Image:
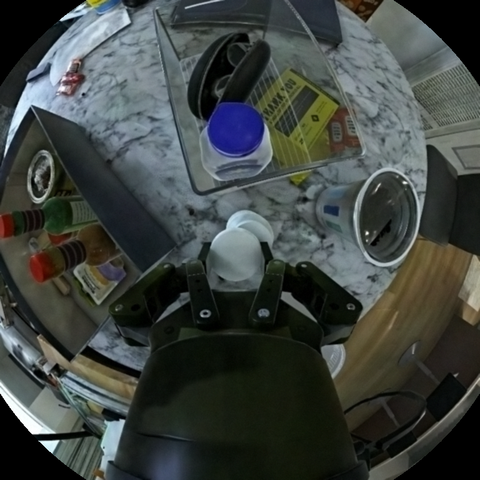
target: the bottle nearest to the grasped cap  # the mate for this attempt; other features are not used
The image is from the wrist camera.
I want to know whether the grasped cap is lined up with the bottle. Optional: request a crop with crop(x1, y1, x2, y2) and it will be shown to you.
crop(180, 170, 300, 290)
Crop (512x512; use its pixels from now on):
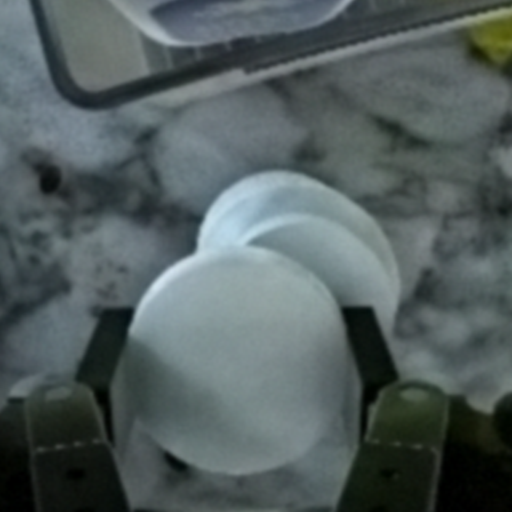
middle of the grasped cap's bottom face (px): (237, 353)
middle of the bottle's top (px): (304, 314)
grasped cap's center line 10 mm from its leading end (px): (238, 369)
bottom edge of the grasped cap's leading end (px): (238, 453)
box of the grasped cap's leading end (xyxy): [128, 245, 346, 452]
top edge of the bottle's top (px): (305, 221)
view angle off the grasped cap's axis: 19°
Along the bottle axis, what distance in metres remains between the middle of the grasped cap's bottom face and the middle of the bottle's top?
Hard to tell from nearly end-on: probably 0.0000 to 0.0150 m. A side view would settle it.
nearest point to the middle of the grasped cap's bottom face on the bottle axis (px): (307, 322)
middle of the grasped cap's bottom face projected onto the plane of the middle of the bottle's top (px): (237, 344)
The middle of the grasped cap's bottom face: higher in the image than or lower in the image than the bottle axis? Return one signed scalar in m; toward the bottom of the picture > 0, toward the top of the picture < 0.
0.0067
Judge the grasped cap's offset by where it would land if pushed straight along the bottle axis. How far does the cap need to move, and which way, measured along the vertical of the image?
6.7 mm toward the top
